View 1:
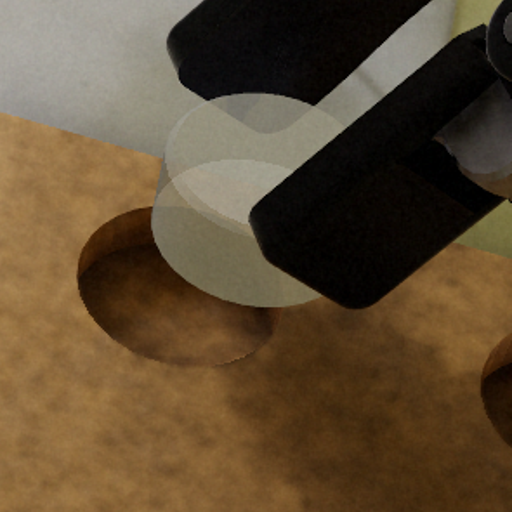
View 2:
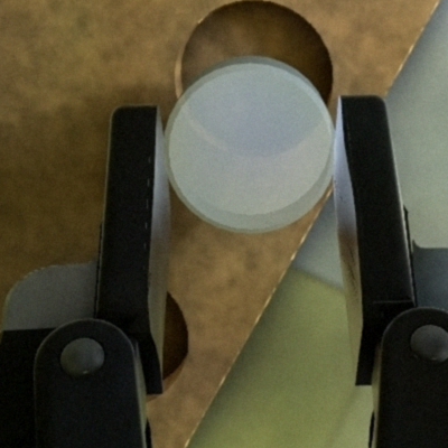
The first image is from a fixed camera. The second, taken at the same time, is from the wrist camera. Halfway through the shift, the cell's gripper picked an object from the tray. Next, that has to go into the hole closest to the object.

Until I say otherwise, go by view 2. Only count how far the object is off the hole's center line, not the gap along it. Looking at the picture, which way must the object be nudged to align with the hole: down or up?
Up
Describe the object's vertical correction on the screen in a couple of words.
Move it up
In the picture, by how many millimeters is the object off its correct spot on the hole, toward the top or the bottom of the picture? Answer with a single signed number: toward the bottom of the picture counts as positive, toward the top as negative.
+8.3 mm
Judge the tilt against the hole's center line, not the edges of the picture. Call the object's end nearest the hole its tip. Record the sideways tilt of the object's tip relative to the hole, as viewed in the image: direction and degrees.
Left, 4°
